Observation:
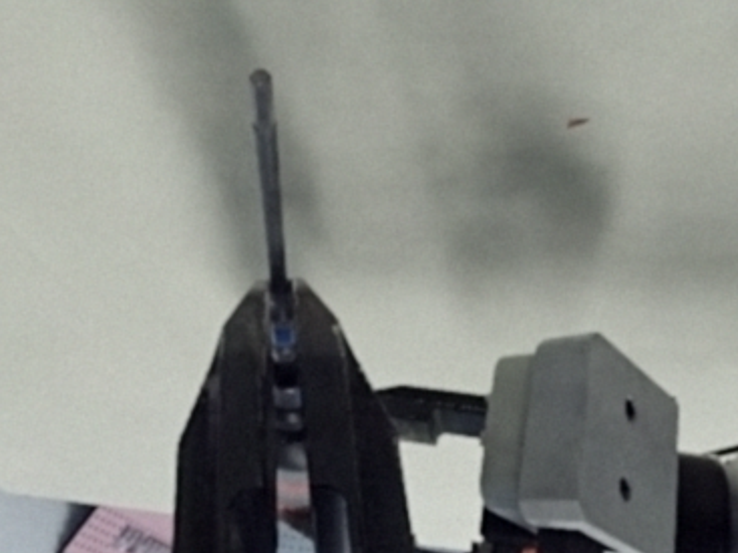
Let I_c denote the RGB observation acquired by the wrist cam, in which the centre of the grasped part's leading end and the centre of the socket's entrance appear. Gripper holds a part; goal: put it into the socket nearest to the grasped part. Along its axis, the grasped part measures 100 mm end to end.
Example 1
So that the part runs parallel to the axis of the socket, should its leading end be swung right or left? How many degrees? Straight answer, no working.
0.5 degrees right
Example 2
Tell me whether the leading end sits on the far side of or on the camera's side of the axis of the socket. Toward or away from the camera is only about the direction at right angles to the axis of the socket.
Far side
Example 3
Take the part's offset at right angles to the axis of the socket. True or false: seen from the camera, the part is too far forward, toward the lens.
False
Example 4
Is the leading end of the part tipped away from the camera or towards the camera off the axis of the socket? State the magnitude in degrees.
0.2 degrees towards
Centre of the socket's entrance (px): x=286, y=371
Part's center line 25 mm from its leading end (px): x=281, y=310
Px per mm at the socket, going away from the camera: 3.8
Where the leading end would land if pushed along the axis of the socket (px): x=285, y=355
